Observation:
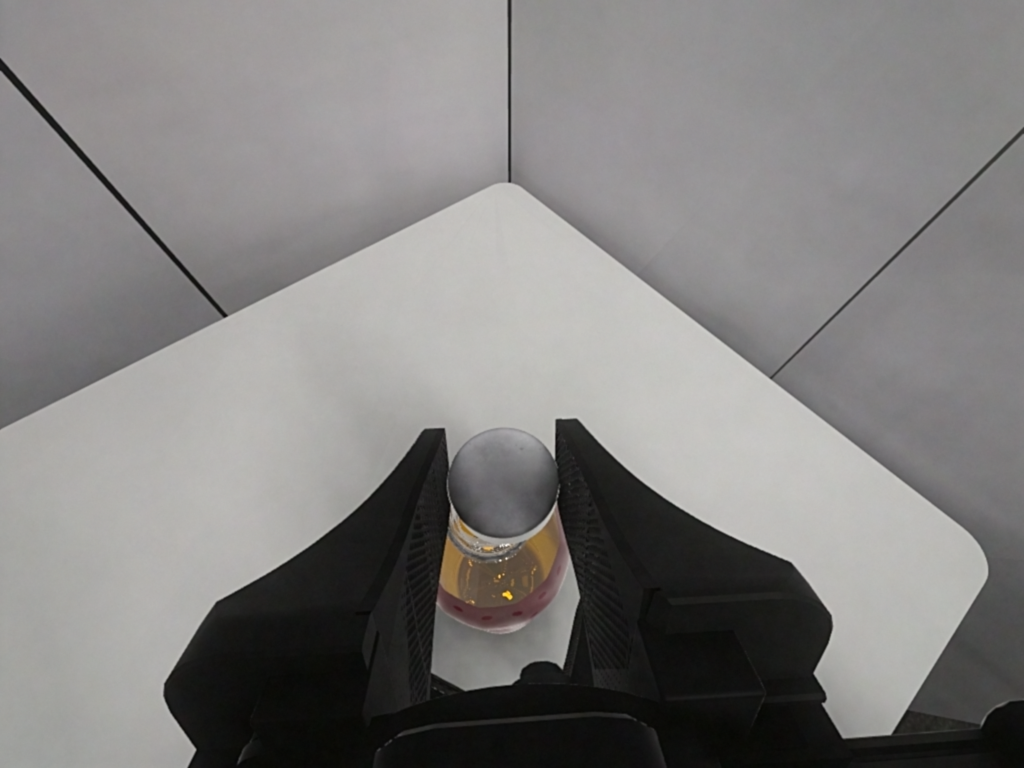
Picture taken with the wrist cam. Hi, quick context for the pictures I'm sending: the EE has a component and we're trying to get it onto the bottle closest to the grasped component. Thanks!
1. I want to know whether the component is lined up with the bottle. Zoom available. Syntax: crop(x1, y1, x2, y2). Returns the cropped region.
crop(430, 390, 610, 570)
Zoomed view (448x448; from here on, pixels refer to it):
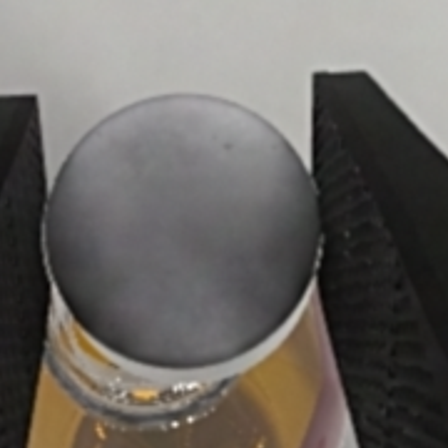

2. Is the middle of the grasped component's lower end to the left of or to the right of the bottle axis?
right

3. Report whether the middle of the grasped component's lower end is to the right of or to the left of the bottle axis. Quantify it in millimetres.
right, 5.5 mm

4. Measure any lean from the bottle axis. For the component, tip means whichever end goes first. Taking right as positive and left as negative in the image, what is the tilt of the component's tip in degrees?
2°

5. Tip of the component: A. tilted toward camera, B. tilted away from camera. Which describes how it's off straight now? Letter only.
B

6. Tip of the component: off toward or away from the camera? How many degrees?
Away, 2°

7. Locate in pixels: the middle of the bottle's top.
[142, 272]

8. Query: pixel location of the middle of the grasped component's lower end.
[186, 249]

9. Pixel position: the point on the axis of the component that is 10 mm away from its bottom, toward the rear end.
[182, 226]

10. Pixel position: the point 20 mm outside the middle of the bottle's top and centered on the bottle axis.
[134, 219]

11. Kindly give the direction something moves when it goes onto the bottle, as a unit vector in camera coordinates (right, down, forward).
[0.00, 0.51, 0.86]

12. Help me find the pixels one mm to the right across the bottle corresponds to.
8.3

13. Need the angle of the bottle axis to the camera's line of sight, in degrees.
16°
